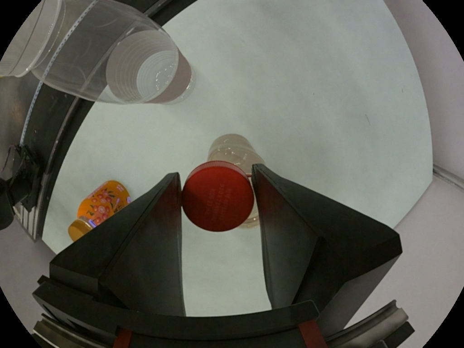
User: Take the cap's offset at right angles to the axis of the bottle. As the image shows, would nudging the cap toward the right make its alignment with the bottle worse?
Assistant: No
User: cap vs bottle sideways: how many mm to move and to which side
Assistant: 18 mm, right
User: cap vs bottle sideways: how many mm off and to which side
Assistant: 18 mm, left
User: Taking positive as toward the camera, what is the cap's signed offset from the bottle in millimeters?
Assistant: +19 mm
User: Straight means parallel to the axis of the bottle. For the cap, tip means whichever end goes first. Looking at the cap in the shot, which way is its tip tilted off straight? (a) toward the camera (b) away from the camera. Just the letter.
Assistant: b
